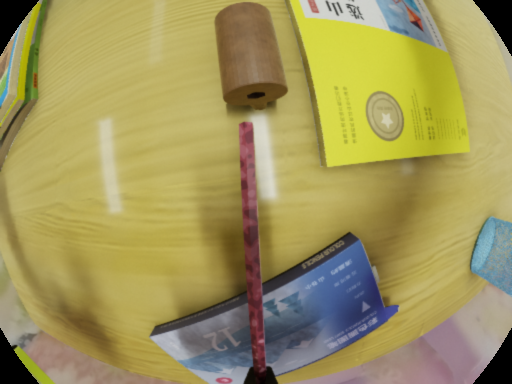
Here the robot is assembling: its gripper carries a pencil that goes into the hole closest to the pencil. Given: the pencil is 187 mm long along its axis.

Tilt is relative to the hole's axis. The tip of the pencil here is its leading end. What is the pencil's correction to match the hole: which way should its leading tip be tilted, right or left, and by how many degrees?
Left, 4.7 degrees
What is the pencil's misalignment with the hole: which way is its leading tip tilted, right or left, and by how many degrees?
Right, 4.7 degrees
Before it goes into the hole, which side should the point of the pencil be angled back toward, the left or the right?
It should be angled back toward the left.
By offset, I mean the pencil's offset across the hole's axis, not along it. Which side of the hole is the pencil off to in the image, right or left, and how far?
Left, 6.5 mm
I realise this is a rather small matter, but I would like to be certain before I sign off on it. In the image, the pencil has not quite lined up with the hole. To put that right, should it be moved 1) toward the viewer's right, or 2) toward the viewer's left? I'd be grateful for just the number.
1
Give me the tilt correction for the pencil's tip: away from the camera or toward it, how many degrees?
Toward the camera, 13.8°
